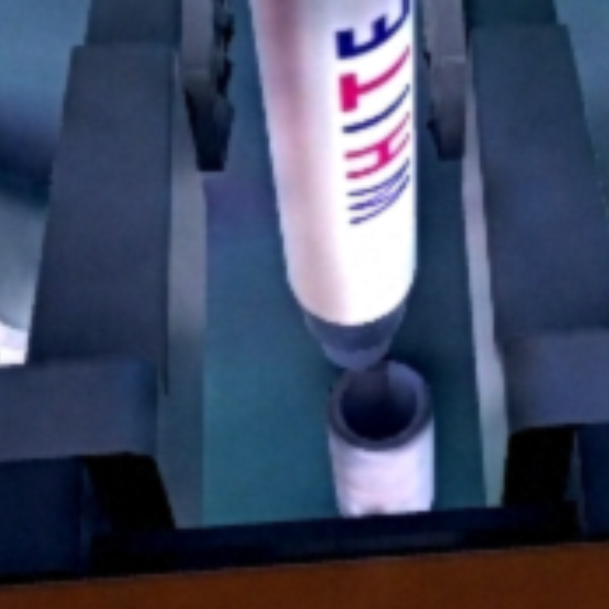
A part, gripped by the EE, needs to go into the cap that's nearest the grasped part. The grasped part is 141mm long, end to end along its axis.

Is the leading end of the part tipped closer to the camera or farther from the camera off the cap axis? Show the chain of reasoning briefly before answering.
If it were straight, the part would be seen about 31° from end-on
It's seen about 22° from end-on
Its back end leans 31 - 22 = 9° closer to the camera, so its leading end points farther from the camera
Answer: Farther
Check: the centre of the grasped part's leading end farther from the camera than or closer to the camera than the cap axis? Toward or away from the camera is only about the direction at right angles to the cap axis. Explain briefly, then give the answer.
Leading end at [358, 367], cap at [378, 404]
Gap along the axis ≈ 6.8 mm
Pushed straight in, it lands at [360, 391]
Its miss has a component of 15.3 px farther from the camera
Scale that way ≈ 6.17 px/mm
Offset = 15.3 / 6.17 = 2.5 mm
Answer: Farther
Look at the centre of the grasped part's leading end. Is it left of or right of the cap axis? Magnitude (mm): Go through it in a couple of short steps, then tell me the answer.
Leading end at [358, 367], cap at [378, 404]
Gap along the axis ≈ 6.8 mm
Pushed straight in, it lands at [360, 391]
Its miss has a component of 17.2 px left
Scale that way ≈ 6.97 px/mm
Offset = 17.2 / 6.97 = 2.5 mm
Answer: Left, 2.5 mm
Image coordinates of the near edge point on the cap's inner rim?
[381, 440]
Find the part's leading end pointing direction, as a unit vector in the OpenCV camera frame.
[-0.05, 0.56, 0.83]
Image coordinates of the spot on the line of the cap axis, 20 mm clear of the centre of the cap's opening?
[373, 330]
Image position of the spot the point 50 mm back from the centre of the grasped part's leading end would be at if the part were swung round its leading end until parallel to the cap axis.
[340, 156]
